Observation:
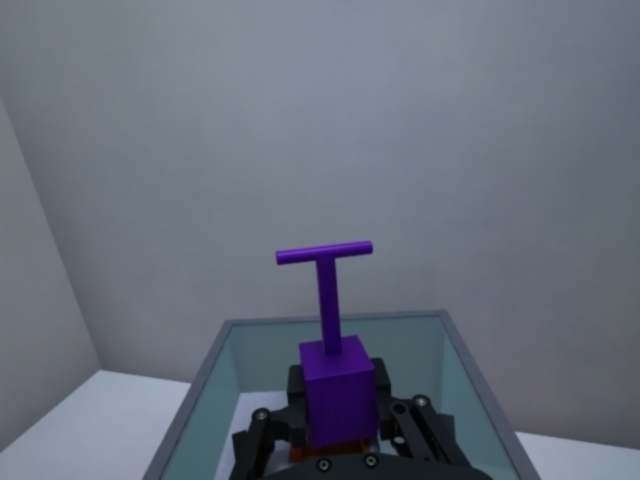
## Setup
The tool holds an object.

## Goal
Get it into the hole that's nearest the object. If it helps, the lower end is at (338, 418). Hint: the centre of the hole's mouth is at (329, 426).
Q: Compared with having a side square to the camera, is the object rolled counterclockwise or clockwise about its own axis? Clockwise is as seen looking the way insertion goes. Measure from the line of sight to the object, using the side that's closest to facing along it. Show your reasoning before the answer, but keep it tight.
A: Across its lower end, its midline runs from (307, 423) to (368, 412)
Square to the camera, that would run from (307, 420) to (369, 415)
So it's rolled about 8° counterclockwise
Final answer: counterclockwise

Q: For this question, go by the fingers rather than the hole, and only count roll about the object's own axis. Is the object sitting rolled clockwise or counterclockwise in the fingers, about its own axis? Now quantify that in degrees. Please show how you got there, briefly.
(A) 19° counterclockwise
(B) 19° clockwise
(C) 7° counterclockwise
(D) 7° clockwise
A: Across its lower end, its midline runs from (307, 423) to (368, 412)
Square in the fingers, that would run from (307, 420) to (369, 415)
So it's rolled about 7° counterclockwise
Final answer: C

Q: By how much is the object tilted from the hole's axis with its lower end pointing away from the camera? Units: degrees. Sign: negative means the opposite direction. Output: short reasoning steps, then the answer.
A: If it were straight, the object would be seen about 43° from end-on
It's seen about 50° from end-on
Its back end leans 50 - 43 = 7° farther from the camera, so its lower end points closer to the camera
Final answer: -7

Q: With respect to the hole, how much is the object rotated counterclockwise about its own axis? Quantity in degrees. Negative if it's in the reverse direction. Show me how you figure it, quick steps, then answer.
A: Across its lower end, its midline runs from (307, 423) to (368, 412)
Matched to the hole, that would run from (307, 419) to (370, 416)
So it's rolled about 10° counterclockwise
Final answer: 10

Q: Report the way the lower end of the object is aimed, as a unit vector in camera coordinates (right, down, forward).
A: [0.08, 0.97, 0.23]

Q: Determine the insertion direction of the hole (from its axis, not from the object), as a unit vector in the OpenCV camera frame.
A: [0.08, 0.93, 0.35]

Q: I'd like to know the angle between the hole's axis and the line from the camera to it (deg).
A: 42

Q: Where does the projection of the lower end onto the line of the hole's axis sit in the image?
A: (328, 419)

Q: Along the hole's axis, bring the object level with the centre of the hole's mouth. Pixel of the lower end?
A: (339, 425)

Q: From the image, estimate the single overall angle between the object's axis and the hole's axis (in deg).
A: 7
